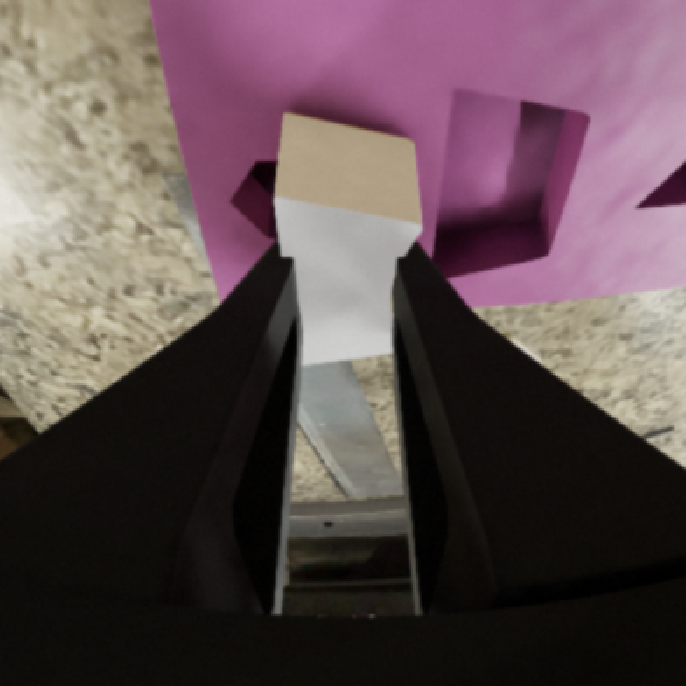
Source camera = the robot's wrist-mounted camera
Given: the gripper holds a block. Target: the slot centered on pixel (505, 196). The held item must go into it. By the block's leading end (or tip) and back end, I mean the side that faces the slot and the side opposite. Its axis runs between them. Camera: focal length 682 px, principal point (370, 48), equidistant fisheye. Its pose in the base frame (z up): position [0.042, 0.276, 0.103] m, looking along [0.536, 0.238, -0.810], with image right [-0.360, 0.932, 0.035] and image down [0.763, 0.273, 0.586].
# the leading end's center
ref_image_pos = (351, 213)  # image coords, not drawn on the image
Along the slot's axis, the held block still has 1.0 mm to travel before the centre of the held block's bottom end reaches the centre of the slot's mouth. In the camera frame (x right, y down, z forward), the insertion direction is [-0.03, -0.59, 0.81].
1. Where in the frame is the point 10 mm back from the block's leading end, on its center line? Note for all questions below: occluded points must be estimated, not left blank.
(351, 258)
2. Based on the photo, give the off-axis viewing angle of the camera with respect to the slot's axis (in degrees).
50
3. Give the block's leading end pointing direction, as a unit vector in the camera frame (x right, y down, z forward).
[-0.02, -0.58, 0.82]
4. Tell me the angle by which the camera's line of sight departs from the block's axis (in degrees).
49
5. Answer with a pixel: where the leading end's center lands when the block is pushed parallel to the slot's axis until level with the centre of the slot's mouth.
(351, 209)
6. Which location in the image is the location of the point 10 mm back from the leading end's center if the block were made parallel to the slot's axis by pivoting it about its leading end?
(352, 258)
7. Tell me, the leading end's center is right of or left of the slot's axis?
left
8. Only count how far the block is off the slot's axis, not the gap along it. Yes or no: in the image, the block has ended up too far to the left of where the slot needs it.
Yes
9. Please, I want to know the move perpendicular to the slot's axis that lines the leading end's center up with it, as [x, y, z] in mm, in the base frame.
[-11.9, 25.3, 0.0]
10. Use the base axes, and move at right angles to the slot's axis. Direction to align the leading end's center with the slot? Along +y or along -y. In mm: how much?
25 mm +y
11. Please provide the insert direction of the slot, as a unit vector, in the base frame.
[0.00, 0.00, -1.00]
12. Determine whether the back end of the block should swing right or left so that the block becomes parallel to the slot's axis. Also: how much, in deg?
1 degree right
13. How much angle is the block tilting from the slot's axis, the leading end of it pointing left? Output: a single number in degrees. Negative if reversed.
-1
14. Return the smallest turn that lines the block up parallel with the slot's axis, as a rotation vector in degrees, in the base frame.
[-1, 0, 0]
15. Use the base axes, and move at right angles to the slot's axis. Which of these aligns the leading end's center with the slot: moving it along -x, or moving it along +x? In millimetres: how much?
12 mm -x
